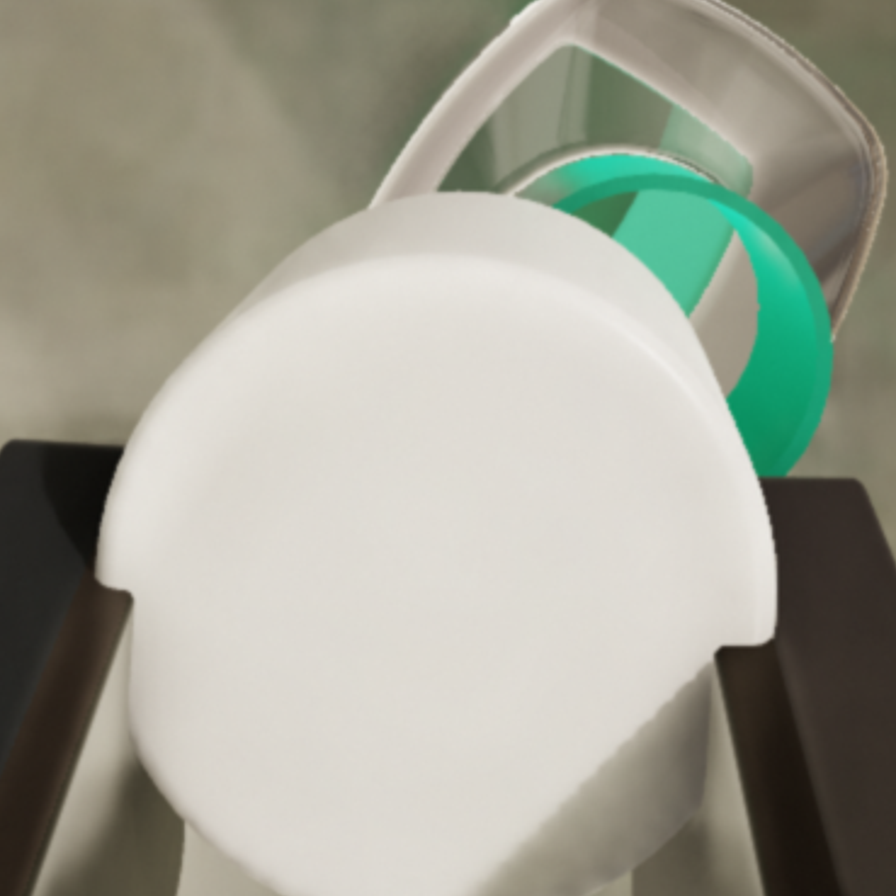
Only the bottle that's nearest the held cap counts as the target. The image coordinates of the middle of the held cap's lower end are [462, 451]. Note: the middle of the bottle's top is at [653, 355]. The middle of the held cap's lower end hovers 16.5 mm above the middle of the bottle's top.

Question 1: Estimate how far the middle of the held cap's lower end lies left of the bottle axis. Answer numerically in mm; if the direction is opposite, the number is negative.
11.0
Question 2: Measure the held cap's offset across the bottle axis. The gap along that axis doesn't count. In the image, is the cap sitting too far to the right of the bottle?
No
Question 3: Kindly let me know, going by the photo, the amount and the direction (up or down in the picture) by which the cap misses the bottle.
Down, 1.0 mm
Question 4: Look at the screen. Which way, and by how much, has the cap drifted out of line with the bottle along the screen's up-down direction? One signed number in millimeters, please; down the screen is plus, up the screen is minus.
+1.0 mm
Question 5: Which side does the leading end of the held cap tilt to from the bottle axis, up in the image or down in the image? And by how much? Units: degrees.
1° up
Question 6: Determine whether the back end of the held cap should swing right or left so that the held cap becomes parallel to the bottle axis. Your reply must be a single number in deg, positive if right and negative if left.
4
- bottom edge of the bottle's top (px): [653, 539]
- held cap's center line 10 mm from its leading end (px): [448, 523]
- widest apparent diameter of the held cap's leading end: 524 px
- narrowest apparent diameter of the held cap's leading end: 515 px
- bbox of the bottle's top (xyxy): [473, 175, 831, 535]
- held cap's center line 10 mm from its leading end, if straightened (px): [467, 517]
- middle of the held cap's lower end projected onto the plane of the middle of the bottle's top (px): [455, 376]
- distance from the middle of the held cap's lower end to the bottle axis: 11.0 mm
